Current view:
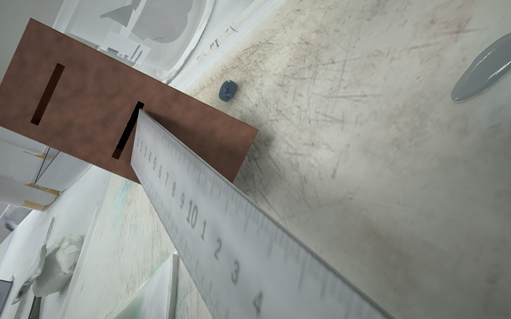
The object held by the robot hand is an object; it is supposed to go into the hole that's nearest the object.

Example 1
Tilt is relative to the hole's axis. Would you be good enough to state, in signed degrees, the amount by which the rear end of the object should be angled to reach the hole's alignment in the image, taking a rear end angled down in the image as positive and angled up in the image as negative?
-4°
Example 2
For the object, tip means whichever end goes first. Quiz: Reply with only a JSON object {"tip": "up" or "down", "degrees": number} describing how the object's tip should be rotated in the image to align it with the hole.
{"tip": "down", "degrees": 4}
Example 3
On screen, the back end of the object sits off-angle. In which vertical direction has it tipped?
Down
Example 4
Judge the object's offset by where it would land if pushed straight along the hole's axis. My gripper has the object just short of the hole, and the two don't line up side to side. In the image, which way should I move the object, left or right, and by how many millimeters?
Left, 3.3 mm
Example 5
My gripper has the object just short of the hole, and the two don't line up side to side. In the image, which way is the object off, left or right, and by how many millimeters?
Right, 3.3 mm
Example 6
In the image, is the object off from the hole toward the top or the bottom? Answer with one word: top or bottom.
bottom
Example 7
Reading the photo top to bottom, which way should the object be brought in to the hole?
Toward the top
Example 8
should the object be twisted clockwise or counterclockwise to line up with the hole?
clockwise
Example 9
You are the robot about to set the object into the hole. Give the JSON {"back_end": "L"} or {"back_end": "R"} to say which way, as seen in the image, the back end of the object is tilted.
{"back_end": "R"}
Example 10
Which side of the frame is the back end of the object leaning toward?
Right
